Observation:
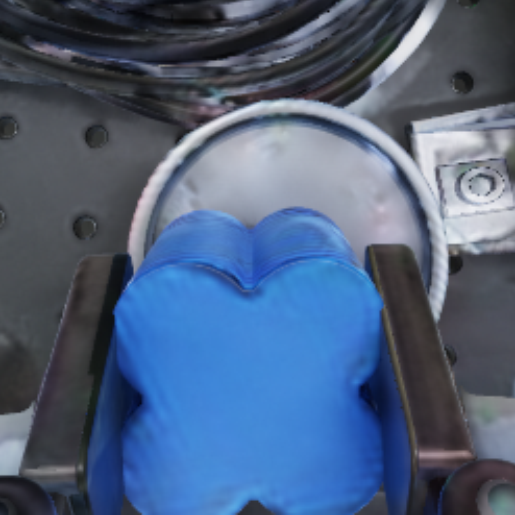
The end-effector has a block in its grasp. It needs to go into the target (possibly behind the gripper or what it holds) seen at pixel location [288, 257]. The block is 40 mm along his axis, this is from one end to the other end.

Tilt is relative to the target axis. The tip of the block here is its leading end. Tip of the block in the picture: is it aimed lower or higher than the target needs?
higher

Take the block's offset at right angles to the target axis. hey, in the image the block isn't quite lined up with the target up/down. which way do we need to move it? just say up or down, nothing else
up

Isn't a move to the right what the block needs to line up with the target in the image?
Yes

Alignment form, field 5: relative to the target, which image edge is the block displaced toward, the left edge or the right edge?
Left edge

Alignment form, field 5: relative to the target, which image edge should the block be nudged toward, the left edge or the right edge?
Right edge
